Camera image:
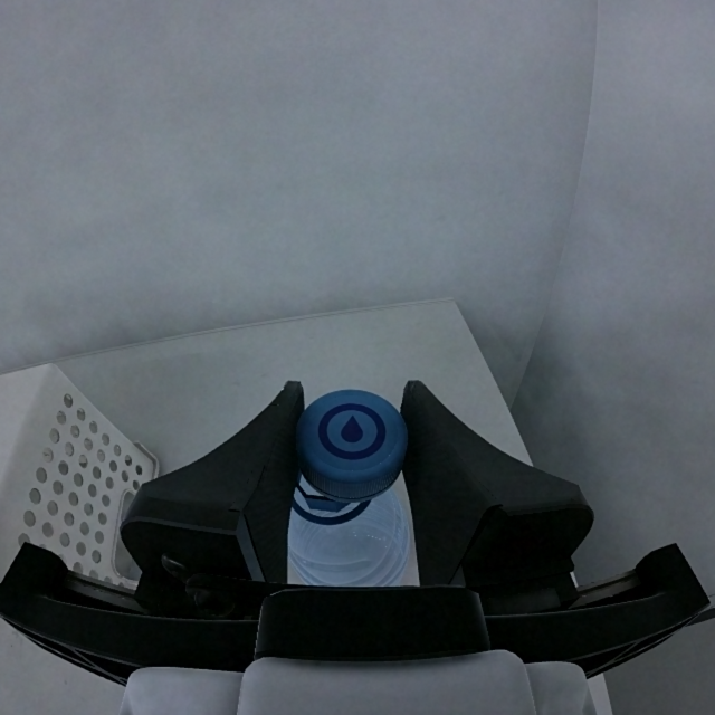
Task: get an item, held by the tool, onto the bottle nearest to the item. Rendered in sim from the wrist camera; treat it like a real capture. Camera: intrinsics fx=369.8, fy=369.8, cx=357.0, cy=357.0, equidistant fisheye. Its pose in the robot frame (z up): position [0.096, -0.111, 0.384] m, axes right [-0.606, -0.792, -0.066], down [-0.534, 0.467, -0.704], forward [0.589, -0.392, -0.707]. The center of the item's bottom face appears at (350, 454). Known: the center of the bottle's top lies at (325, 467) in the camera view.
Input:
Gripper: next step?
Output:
Swing the item's upper end 6.1 degrees to the left, pivoting on its leading end. Move the item 9 mm to the left and 5 mm further from the camera. Then slide it straight on.

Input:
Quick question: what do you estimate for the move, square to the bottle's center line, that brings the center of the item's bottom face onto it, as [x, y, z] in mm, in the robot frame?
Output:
[8.2, 5.7, 0.0]

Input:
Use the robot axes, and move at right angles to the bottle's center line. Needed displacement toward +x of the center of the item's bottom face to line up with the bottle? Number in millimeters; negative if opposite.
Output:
8

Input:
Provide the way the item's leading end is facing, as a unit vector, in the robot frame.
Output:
[0.07, 0.09, -0.99]

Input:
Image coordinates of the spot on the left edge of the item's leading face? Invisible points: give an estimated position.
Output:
(298, 463)

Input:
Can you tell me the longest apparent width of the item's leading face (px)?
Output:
105 px

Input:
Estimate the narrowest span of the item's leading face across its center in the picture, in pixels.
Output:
90 px

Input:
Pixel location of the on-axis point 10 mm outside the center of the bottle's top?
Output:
(320, 452)

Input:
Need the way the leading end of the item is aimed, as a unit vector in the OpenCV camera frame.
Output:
[-0.04, 0.70, 0.71]

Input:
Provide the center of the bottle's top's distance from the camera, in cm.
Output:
12.5 cm

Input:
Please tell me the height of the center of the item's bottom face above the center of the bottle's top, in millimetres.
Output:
13 mm

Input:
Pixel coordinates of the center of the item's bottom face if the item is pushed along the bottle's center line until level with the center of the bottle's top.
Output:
(353, 474)

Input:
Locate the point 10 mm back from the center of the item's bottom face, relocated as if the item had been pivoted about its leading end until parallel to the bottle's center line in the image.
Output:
(347, 436)

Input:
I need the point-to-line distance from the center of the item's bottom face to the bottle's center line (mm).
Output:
10 mm

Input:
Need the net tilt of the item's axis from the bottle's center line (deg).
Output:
6.4 degrees
